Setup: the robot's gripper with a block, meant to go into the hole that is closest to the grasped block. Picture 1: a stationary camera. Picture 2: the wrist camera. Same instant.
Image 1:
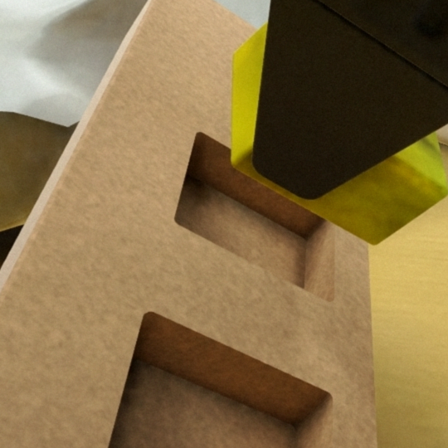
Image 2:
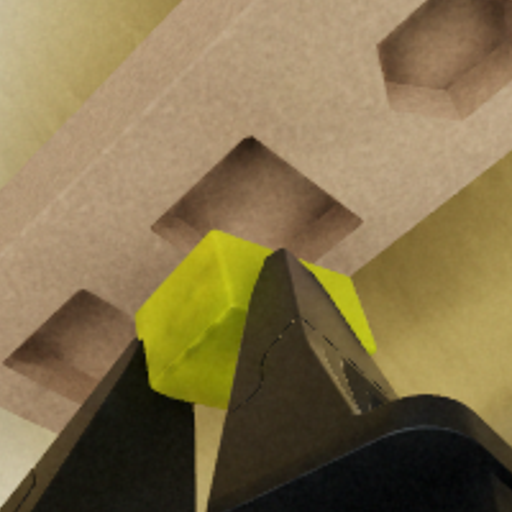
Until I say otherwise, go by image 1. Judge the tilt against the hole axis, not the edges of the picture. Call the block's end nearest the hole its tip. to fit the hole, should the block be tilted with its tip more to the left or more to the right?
right

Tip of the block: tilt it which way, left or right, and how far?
9° to the right

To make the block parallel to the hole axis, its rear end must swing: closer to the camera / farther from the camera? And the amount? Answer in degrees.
farther, 3°

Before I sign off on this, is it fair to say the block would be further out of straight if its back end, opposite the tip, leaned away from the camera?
No

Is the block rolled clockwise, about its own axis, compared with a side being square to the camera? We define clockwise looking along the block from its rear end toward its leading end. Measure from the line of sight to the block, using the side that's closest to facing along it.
no

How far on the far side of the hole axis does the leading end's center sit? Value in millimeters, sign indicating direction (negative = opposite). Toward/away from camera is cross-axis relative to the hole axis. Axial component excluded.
-5.4

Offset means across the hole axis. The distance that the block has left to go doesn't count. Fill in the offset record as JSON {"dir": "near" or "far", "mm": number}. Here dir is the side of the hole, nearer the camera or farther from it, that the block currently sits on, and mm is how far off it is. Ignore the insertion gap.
{"dir": "near", "mm": 5.4}

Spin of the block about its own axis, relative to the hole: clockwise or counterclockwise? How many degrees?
counterclockwise, 10°

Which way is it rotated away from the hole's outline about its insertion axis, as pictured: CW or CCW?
CCW
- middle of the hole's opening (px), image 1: [263, 214]
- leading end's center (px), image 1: [302, 152]
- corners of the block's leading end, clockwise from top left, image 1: [230, 53], [361, 140], [375, 249], [225, 167]
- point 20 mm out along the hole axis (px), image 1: [324, 143]
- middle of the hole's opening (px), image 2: [257, 224]
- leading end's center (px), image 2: [241, 293]
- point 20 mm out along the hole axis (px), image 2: [272, 293]
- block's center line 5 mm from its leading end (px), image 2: [245, 315]
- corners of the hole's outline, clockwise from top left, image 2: [146, 228], [249, 133], [366, 221], [264, 303]
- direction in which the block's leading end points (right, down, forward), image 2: [-0.11, -0.75, 0.65]
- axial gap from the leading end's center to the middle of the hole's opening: 18.8 mm
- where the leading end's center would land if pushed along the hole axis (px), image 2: [228, 229]
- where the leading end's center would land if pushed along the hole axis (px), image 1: [244, 220]
